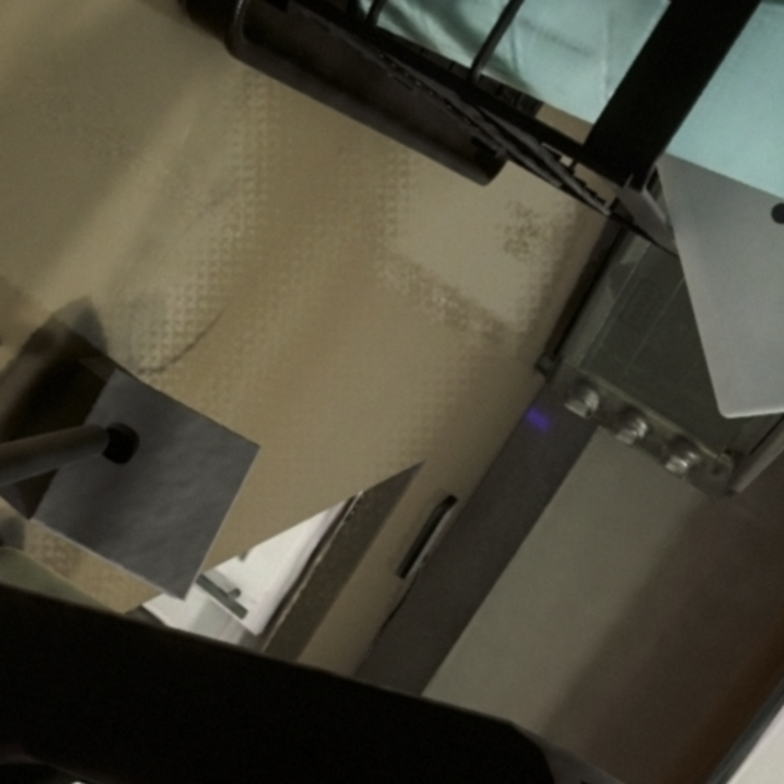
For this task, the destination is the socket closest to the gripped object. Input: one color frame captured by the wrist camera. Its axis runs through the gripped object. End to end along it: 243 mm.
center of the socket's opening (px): (119, 442)
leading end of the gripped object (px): (95, 439)
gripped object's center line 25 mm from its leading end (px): (67, 446)
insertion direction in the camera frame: [-0.19, 0.23, 0.95]
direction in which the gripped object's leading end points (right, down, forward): [0.15, 0.08, 0.99]
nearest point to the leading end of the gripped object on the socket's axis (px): (122, 439)
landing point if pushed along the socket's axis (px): (93, 442)
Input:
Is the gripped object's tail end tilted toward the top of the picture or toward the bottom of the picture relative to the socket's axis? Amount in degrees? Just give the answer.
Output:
9° down
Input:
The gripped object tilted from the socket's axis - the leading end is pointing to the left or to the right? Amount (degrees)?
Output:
19° right
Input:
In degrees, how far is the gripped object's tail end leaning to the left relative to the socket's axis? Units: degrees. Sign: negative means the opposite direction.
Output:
+19
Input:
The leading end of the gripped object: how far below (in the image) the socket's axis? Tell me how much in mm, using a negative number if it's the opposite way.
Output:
0
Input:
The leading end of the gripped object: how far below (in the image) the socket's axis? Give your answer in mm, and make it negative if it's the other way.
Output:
0
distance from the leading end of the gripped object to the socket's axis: 7 mm
